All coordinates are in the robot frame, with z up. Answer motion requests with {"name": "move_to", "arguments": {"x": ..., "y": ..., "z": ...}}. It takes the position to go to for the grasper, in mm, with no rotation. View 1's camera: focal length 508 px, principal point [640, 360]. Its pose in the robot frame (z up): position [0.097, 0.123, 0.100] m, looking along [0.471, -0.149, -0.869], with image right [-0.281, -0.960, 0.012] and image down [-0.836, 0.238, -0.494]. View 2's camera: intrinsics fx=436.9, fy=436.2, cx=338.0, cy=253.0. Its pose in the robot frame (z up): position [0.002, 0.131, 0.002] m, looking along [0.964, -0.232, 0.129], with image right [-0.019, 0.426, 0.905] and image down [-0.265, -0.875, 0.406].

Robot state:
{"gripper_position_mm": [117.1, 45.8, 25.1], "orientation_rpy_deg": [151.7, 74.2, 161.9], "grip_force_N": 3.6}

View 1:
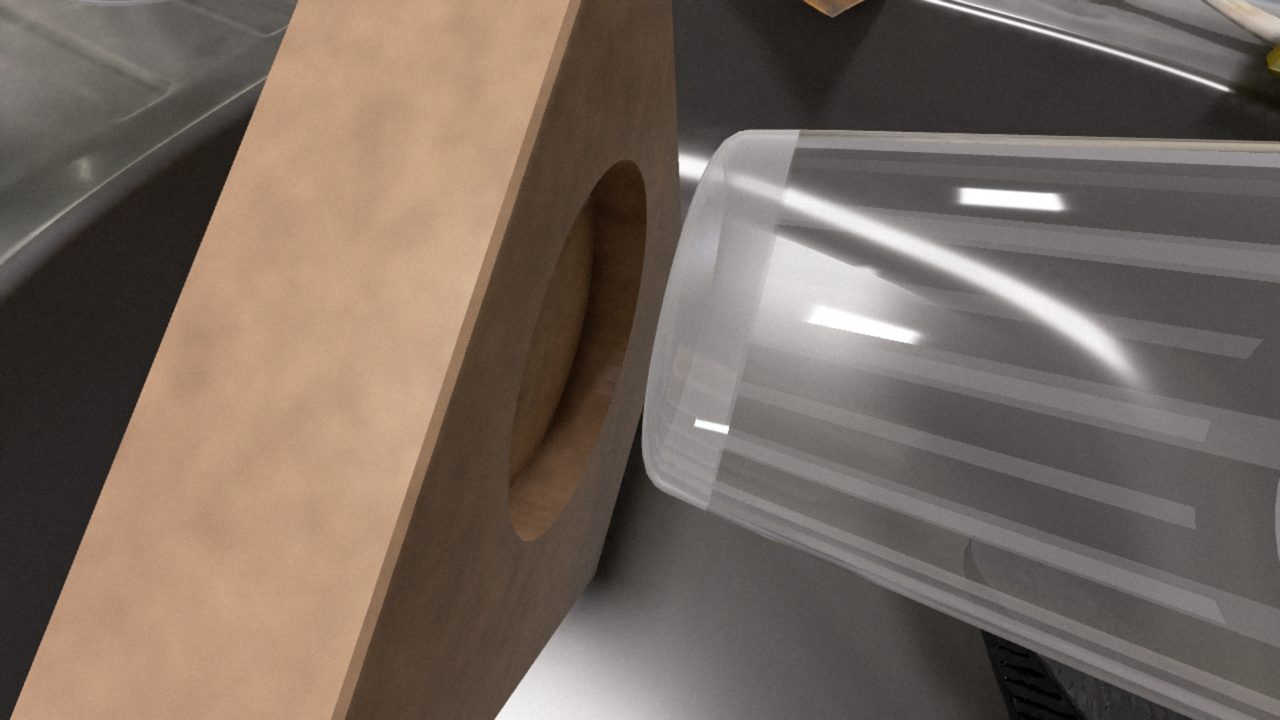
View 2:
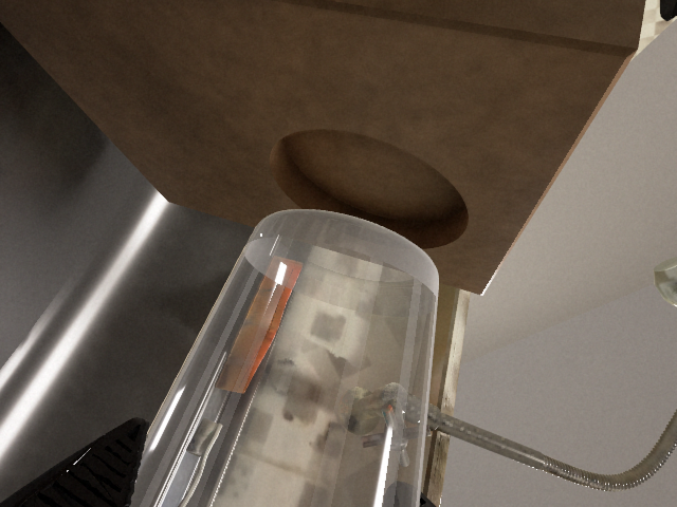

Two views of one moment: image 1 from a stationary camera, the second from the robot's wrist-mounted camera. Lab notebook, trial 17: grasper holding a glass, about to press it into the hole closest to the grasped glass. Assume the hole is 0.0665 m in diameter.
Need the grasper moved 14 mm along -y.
{"name": "move_to", "arguments": {"x": 117.1, "y": 31.8, "z": 25.1}}
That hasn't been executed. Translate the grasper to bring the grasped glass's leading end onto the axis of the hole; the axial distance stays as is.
{"name": "move_to", "arguments": {"x": 107.4, "y": 52.1, "z": 22.3}}
